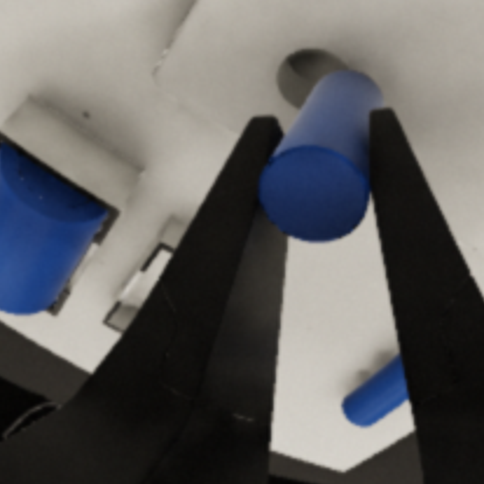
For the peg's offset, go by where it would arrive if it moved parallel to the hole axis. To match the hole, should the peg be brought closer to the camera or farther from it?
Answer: Closer
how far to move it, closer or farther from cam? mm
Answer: closer, 1.5 mm
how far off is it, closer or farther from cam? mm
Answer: farther, 1.5 mm
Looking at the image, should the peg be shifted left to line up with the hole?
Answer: Yes
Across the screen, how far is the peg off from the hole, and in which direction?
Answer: 8.0 mm to the right
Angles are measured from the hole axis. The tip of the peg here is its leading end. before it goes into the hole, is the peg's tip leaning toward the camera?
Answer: no
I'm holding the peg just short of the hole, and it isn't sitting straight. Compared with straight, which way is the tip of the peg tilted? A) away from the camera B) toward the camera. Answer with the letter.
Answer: A
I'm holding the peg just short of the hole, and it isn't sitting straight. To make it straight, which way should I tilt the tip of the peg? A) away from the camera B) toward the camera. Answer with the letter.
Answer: B
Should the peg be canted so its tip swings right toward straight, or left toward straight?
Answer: Left
